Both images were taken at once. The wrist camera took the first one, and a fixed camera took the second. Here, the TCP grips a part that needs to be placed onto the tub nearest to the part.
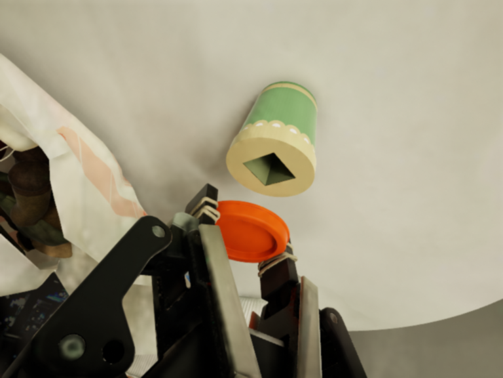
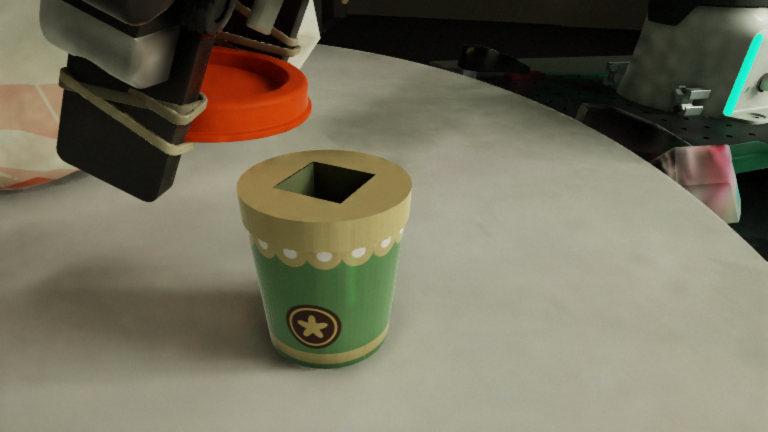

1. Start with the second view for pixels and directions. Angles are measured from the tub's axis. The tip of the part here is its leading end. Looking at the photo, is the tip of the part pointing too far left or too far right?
It's pointing too far left.
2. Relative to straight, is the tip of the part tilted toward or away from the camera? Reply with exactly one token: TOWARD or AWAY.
AWAY
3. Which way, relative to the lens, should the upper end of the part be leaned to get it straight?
Away from the lens
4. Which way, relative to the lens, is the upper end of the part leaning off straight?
Toward the lens
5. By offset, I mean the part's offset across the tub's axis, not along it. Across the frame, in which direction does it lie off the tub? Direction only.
left
